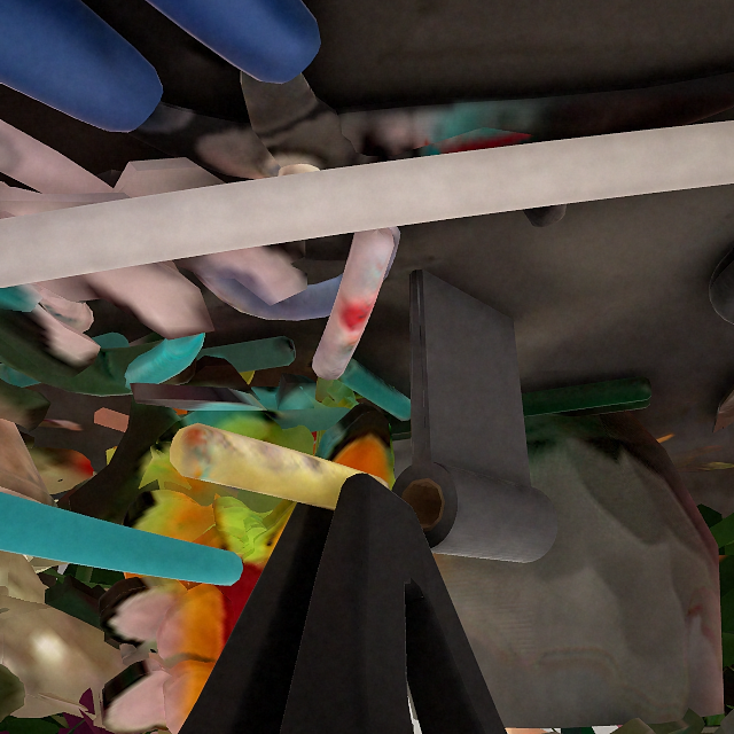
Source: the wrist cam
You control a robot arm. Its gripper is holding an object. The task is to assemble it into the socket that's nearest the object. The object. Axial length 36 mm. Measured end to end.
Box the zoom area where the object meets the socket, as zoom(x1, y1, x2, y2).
zoom(200, 350, 450, 600)
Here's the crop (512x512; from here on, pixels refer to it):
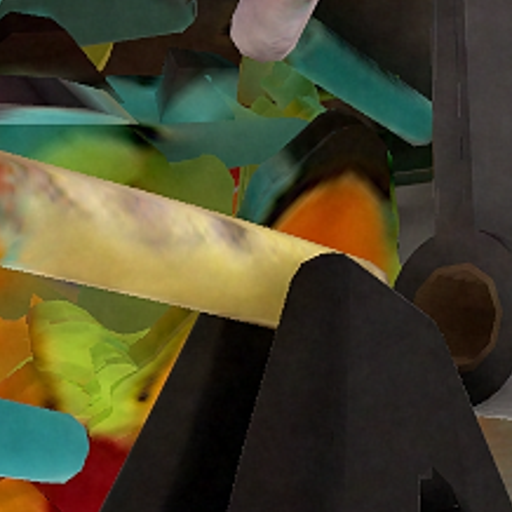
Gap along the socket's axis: 7 mm
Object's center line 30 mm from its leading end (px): (42, 220)
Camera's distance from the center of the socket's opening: 11.3 cm

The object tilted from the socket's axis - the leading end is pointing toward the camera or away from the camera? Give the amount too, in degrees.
Toward, 1°

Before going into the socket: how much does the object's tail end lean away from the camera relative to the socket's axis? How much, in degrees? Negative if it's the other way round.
1
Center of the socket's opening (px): (454, 318)

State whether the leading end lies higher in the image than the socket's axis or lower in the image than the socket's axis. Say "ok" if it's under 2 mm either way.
ok
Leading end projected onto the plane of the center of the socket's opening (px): (434, 319)
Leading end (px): (374, 308)
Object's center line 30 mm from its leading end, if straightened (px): (41, 249)

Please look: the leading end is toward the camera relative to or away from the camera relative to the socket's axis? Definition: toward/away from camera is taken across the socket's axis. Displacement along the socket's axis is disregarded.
Away
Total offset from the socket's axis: 2 mm
